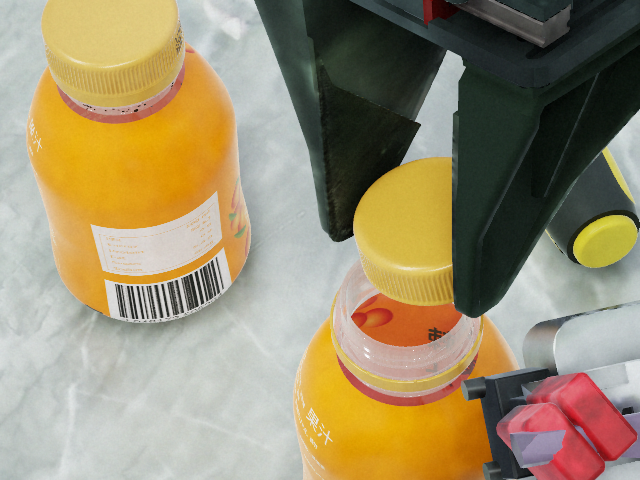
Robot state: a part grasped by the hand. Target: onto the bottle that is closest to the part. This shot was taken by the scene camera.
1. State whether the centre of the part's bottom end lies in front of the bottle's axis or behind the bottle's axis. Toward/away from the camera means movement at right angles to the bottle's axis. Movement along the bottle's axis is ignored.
Behind
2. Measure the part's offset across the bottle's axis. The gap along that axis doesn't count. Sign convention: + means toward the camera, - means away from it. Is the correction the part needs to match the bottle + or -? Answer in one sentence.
The correction is +.
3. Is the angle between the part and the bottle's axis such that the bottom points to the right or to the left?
Right
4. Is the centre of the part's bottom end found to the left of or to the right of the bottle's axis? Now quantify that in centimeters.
0.84 cm right
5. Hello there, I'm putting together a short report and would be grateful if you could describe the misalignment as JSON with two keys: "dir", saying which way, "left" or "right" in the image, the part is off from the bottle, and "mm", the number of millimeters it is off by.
{"dir": "right", "mm": 8.4}
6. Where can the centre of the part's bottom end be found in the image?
(438, 244)
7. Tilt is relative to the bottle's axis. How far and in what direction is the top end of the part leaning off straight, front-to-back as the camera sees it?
6° away from the camera
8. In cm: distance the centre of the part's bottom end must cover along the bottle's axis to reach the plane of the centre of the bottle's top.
1.28 cm
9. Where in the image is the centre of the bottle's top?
(406, 295)
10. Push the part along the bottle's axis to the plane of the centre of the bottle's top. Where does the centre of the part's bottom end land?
(438, 273)
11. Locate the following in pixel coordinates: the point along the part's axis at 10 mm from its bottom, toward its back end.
(431, 219)
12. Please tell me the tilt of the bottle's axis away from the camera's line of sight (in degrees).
34
